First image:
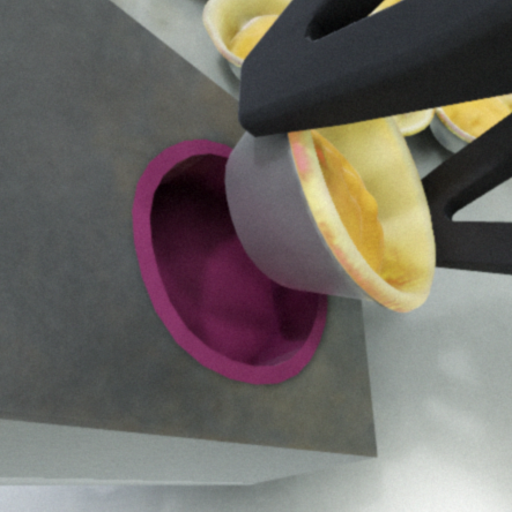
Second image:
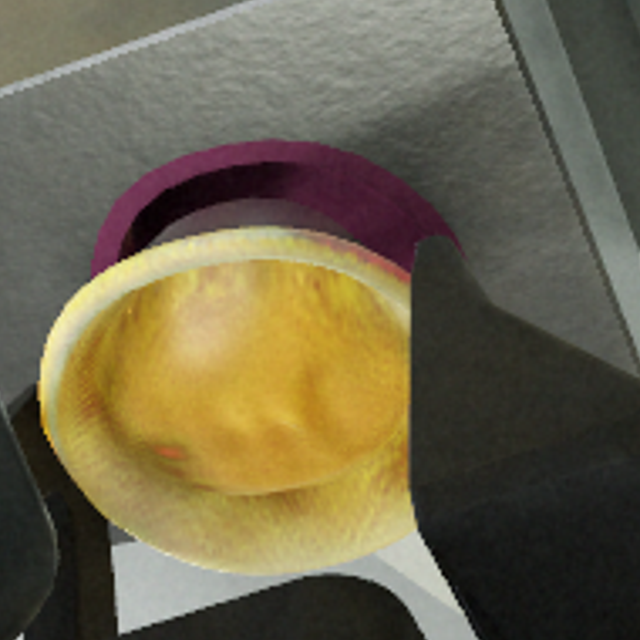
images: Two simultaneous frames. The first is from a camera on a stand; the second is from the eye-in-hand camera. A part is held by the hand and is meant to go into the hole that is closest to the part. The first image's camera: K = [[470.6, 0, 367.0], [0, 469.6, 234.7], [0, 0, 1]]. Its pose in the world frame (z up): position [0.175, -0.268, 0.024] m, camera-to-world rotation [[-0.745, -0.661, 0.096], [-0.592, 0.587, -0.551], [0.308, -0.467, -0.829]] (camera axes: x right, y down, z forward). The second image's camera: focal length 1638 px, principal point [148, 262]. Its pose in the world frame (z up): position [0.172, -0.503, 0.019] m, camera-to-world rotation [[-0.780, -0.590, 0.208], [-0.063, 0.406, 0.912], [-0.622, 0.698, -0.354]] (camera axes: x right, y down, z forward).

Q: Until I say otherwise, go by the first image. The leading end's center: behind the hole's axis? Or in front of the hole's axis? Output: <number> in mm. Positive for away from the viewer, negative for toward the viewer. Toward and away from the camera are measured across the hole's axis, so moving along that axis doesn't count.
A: 5
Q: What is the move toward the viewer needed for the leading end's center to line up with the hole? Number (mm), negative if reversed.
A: 5
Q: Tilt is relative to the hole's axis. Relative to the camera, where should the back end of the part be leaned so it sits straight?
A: Toward the camera
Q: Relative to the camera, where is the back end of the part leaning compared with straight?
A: Away from the camera
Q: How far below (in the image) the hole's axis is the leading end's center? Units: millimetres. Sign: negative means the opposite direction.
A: -5
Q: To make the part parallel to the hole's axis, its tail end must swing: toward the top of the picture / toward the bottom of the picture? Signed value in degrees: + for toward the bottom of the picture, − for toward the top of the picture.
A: -5.2
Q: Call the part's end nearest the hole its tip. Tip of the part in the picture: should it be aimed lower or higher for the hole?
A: lower
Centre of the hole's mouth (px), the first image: [247, 254]
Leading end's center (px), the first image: [273, 215]
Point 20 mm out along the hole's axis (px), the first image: [324, 215]
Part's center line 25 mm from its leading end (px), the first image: [382, 170]
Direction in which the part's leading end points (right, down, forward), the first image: [-0.88, 0.32, 0.35]
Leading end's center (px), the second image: [255, 298]
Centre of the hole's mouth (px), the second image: [278, 304]
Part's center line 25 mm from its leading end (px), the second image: [258, 426]
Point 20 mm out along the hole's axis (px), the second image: [264, 404]
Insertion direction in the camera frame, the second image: [0.15, -0.60, 0.79]
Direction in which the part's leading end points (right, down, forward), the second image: [0.04, -0.57, 0.82]
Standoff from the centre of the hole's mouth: 7 mm
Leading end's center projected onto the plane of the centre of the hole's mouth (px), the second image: [260, 266]
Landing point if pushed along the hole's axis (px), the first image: [249, 228]
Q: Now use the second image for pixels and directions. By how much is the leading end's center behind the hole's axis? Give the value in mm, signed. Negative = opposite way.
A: -6
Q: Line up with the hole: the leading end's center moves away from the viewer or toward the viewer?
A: Away
